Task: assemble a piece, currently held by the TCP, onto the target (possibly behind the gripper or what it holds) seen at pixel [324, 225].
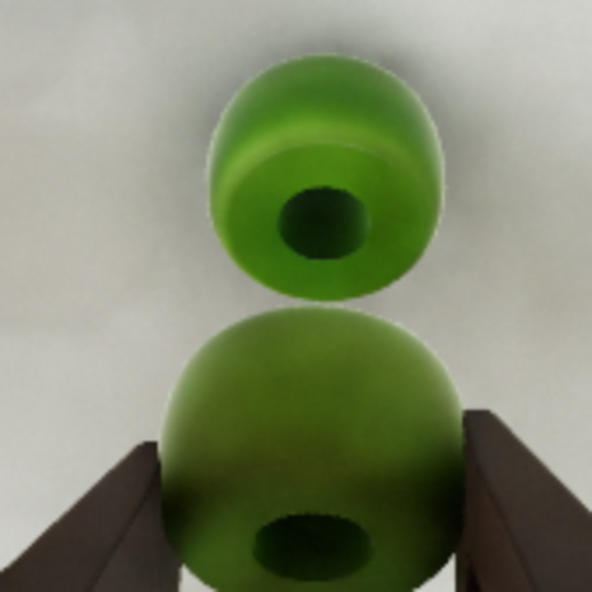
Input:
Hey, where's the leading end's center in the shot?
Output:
[315, 388]
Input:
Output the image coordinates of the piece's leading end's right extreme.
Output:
[450, 391]
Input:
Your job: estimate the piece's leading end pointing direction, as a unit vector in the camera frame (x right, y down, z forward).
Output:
[0.04, -0.75, 0.66]
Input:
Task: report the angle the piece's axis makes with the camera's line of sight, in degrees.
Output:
49
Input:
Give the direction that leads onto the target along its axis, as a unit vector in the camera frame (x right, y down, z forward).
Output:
[0.05, -0.69, 0.72]
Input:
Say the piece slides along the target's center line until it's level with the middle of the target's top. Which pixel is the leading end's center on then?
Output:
[321, 194]
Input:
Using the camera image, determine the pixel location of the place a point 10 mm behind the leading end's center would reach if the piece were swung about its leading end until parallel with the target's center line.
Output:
[313, 465]
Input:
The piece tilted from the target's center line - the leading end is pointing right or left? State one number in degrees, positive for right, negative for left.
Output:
-1
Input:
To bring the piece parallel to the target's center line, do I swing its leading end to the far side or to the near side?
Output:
Far side
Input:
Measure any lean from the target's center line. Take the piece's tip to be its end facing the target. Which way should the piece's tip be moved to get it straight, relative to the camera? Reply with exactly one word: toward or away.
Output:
away
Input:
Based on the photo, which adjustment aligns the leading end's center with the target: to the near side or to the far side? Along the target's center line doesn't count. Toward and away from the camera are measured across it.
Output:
Far side
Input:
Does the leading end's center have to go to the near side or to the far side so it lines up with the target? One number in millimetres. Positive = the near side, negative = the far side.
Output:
-4
